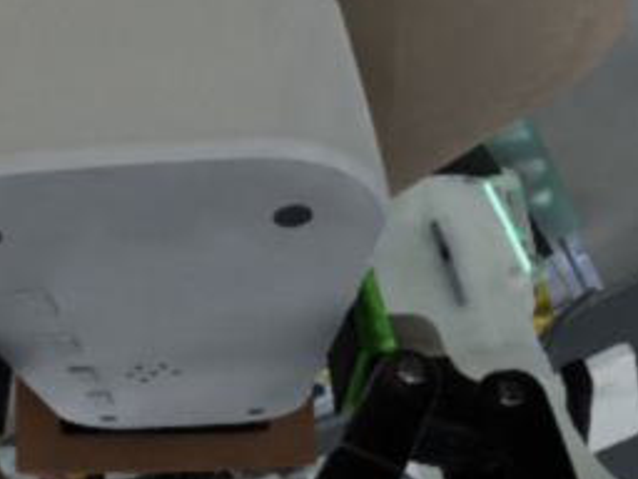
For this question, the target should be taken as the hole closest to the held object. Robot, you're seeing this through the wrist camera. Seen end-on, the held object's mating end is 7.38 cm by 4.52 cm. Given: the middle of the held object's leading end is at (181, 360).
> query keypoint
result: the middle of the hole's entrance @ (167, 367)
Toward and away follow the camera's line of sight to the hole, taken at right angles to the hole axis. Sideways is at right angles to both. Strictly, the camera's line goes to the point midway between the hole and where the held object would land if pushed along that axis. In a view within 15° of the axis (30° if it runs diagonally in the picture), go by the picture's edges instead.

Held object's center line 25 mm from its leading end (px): (176, 332)
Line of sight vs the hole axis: 16°
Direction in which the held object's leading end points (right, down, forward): [0.01, 0.41, 0.91]
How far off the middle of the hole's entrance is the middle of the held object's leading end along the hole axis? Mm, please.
Hard to tell from this far: about 5 to 28 mm. A closer look would help.
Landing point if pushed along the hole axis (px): (170, 367)
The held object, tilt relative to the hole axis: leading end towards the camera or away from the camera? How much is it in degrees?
10° away
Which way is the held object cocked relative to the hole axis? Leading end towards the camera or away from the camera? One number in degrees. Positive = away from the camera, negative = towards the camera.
10
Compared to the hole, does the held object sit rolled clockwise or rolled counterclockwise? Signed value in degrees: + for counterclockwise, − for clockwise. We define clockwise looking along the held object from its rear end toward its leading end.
0
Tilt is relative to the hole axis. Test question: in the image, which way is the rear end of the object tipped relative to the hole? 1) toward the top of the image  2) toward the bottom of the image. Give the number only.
1
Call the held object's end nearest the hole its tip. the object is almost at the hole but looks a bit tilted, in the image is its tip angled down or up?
its tip is angled down.
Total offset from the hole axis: 1 mm
